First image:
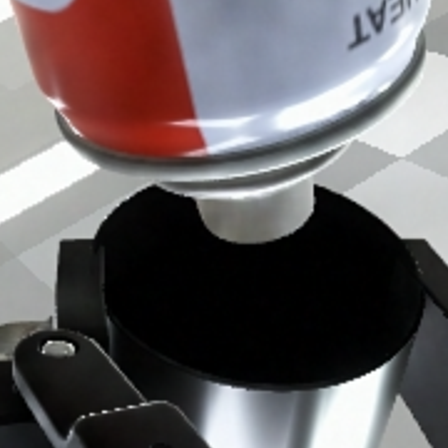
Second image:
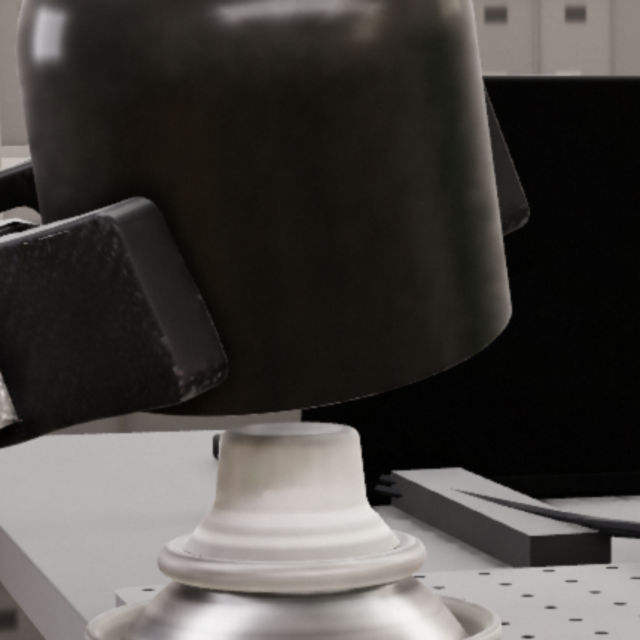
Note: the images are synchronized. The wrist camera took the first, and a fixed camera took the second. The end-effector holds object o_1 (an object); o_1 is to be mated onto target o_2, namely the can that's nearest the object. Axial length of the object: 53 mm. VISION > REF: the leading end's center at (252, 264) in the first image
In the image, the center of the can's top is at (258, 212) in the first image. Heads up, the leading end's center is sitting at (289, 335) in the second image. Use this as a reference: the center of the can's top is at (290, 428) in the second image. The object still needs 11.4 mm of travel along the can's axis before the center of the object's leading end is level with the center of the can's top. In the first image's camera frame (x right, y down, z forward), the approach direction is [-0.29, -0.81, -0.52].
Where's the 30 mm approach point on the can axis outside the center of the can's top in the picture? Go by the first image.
(286, 354)
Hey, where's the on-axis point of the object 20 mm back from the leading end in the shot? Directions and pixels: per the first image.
(239, 350)
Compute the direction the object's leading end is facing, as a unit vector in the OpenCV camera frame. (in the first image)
[-0.03, -0.80, -0.60]
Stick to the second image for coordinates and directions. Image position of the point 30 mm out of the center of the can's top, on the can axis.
(285, 176)
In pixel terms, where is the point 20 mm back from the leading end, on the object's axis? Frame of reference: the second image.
(264, 171)
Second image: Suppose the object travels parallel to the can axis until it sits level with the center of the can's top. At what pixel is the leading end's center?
(291, 432)
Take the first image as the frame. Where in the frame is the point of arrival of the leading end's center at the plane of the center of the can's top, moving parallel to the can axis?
(240, 207)
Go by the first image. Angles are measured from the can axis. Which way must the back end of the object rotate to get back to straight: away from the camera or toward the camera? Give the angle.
Toward the camera, 3.3°
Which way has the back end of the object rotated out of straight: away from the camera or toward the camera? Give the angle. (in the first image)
Away from the camera, 3.3°
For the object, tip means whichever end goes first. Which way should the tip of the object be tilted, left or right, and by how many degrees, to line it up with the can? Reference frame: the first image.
Left, 14.9 degrees
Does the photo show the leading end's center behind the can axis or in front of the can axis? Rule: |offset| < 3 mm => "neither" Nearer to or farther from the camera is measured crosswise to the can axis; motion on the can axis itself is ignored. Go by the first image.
neither
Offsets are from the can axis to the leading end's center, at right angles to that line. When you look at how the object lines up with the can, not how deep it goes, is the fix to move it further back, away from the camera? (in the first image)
No
